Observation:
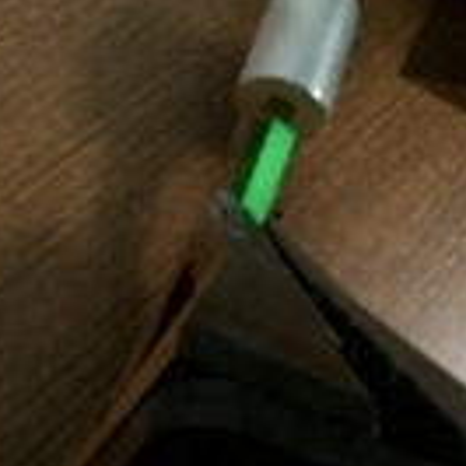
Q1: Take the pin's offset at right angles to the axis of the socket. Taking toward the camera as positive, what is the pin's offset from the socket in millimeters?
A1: -3.3 mm
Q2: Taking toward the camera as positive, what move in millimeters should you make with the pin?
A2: 3.3 mm
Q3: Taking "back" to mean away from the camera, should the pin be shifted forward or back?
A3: forward
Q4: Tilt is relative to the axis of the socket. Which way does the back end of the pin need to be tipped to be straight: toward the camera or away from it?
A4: The back end needs to be tipped toward the camera.
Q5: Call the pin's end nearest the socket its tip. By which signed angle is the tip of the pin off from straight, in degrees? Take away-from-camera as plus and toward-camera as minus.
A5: -5°
